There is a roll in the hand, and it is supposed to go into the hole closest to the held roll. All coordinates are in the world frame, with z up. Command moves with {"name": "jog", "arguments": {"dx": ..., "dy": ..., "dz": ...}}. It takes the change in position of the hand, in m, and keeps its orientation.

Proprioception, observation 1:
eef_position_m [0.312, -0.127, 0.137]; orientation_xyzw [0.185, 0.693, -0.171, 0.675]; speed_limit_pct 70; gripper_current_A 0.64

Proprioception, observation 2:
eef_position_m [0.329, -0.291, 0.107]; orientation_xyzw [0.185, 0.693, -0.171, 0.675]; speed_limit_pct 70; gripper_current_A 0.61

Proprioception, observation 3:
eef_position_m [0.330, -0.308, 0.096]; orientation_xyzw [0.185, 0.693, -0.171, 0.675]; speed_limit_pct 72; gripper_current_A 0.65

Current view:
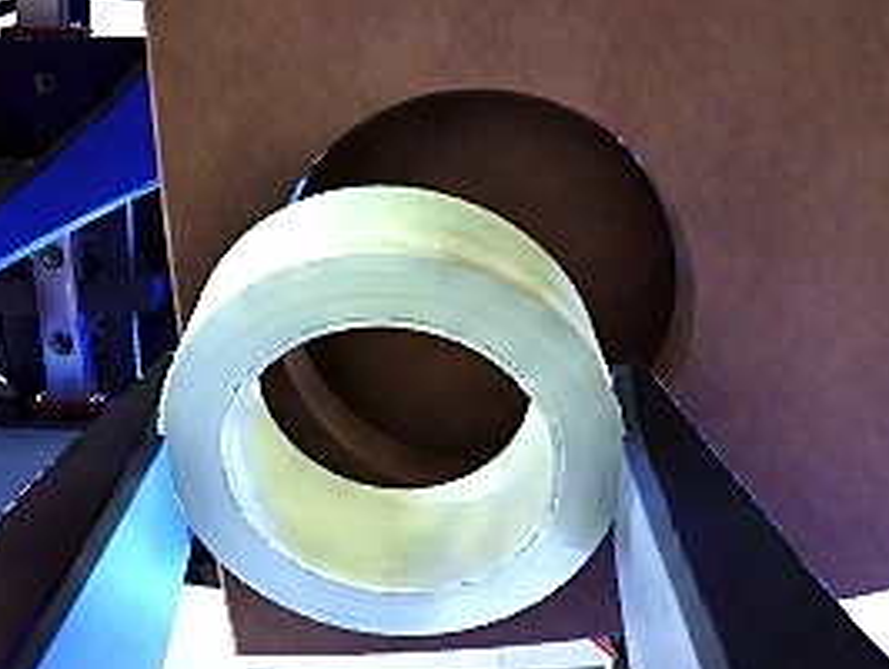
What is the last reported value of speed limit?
72%
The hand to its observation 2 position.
{"name": "jog", "arguments": {"dx": -0.001, "dy": 0.017, "dz": 0.011}}
